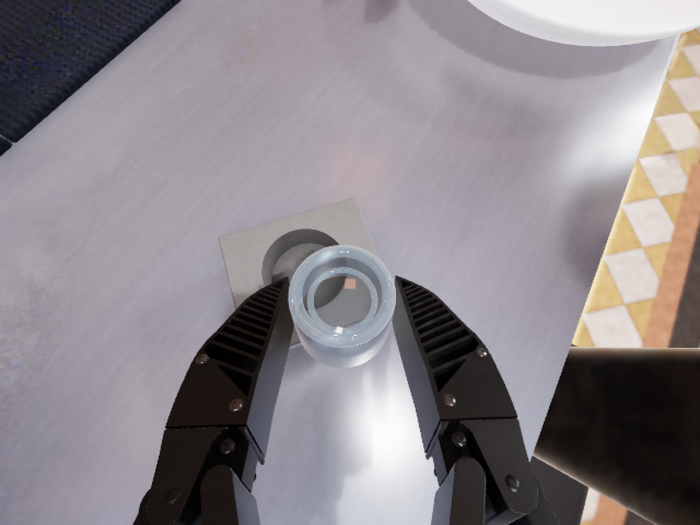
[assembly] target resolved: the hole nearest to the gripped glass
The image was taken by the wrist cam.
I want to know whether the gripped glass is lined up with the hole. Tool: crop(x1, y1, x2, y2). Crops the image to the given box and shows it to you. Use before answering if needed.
crop(180, 140, 540, 500)
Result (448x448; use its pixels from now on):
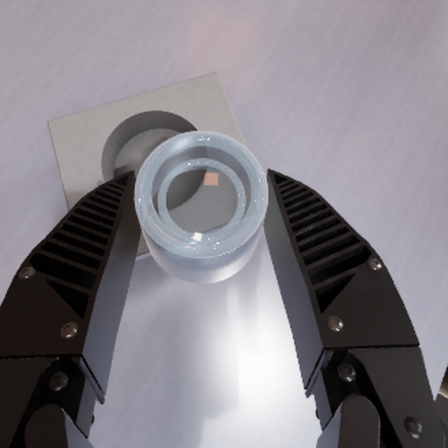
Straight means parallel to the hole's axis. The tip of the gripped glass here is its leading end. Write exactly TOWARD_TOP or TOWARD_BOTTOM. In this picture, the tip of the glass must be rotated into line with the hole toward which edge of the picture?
TOWARD_TOP
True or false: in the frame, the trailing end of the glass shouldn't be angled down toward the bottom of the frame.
False
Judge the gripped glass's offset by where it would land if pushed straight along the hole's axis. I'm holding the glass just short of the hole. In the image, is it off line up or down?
down
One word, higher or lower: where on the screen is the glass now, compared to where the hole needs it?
lower
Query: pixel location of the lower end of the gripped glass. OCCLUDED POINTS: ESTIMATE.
(202, 222)
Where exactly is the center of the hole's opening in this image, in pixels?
(154, 159)
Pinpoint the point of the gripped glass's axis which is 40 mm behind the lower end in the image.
(201, 190)
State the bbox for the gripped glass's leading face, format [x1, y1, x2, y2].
[144, 169, 260, 283]
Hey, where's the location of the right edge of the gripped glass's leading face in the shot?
(260, 222)
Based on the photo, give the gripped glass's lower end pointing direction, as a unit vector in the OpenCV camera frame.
[-0.02, 0.44, 0.90]
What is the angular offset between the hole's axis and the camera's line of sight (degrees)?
16 degrees
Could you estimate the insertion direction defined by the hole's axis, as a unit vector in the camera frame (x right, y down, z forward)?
[-0.04, 0.28, 0.96]
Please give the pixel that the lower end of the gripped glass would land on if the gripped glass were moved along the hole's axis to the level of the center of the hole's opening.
(202, 224)
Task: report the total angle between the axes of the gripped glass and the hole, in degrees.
10 degrees
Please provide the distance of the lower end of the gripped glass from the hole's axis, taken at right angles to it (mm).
38.6 mm
